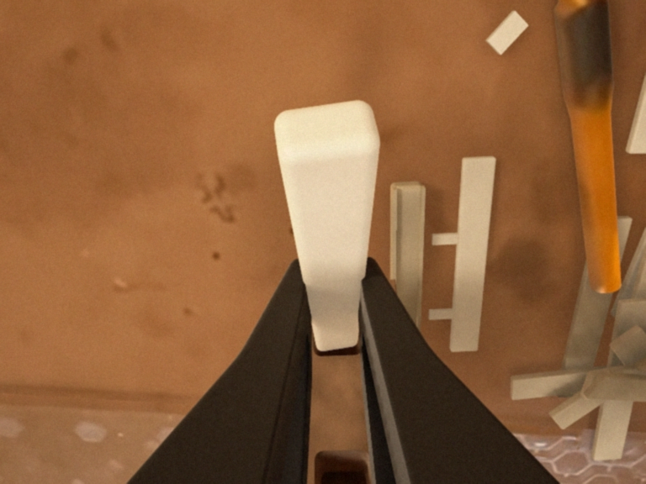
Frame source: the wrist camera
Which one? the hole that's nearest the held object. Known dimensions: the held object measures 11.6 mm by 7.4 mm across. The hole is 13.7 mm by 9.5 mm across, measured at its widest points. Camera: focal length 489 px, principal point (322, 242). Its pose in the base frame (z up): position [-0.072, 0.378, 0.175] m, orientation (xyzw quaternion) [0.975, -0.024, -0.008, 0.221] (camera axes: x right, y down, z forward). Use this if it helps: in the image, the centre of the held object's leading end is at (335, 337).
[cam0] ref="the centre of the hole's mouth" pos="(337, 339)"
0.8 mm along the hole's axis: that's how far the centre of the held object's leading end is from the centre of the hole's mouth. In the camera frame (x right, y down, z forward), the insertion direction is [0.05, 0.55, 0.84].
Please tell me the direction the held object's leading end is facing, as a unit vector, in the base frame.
[-0.01, -0.78, -0.63]
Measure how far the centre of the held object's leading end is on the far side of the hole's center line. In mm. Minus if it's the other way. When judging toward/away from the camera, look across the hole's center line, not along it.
0.3
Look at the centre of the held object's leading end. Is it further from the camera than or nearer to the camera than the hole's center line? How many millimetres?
0.3 mm further
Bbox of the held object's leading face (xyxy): [314, 322, 357, 352]
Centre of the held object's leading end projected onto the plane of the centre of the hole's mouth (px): (335, 338)
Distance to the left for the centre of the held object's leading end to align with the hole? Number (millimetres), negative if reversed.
-0.4
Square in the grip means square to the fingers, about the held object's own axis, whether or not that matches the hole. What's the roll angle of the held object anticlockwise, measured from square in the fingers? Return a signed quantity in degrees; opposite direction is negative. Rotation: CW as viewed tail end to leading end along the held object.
8
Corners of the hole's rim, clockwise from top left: (312, 324), (360, 322), (362, 354), (313, 356)
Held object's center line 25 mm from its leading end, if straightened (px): (333, 296)
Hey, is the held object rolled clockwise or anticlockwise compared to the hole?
Anticlockwise
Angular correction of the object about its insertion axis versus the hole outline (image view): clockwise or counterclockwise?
clockwise
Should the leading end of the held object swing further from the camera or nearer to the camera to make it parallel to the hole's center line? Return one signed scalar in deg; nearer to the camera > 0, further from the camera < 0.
8
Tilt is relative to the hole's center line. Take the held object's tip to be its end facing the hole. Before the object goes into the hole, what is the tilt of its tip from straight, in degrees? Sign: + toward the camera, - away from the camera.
-8°
